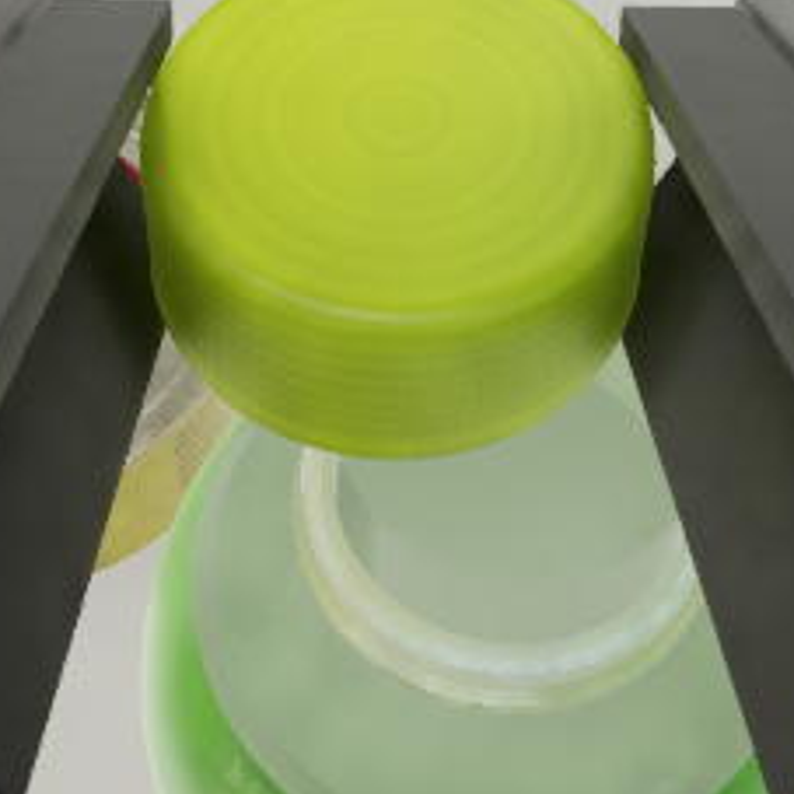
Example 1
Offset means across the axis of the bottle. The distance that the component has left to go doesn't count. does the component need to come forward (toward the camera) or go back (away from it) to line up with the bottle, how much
forward, 4 mm
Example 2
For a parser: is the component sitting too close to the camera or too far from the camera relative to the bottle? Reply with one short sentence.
It is too far from the camera.
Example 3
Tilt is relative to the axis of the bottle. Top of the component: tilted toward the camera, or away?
Away
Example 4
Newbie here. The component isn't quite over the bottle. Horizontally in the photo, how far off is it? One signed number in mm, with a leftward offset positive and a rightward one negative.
+9 mm
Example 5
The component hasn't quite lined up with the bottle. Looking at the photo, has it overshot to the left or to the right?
It has overshot to the left.
